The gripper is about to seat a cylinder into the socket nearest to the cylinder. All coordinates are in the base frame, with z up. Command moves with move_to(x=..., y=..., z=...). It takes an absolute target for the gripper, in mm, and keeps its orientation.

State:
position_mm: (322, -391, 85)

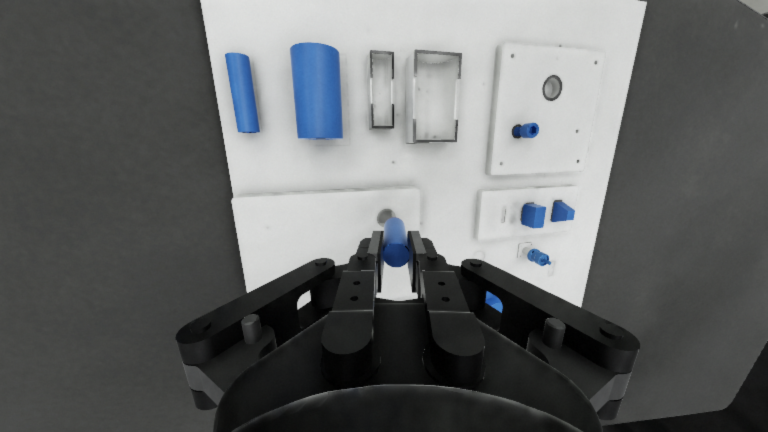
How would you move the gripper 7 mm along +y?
move_to(x=322, y=-384, z=85)
